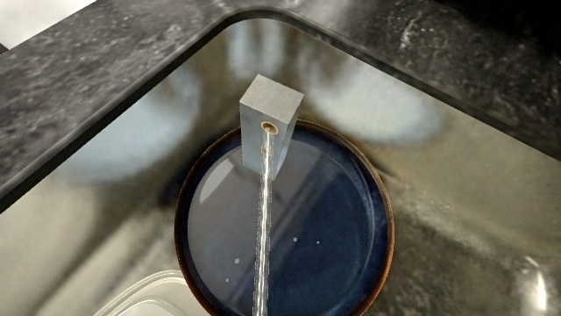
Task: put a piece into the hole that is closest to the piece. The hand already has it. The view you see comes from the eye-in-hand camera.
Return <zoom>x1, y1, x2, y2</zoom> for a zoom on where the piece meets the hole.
<zoom>220, 80, 320, 180</zoom>
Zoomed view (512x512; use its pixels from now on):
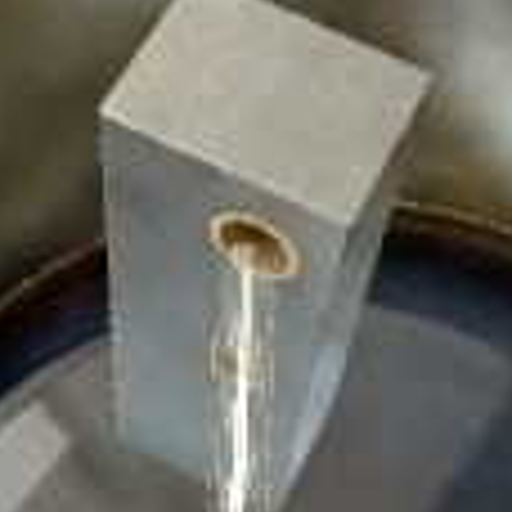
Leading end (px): (249, 256)
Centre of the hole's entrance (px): (254, 247)
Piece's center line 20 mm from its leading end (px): (243, 378)
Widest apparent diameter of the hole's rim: 82 px
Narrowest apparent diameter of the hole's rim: 41 px
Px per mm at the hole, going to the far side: 3.4
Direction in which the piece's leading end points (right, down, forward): [0.02, -0.90, 0.44]
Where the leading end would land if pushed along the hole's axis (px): (254, 246)
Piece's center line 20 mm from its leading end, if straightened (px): (185, 364)

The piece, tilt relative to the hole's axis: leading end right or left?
Left

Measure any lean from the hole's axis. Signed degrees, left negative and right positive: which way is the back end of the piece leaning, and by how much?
+23°

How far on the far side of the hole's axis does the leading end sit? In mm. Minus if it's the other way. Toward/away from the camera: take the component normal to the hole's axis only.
-0.4
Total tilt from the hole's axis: 24°
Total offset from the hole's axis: 0.4 mm
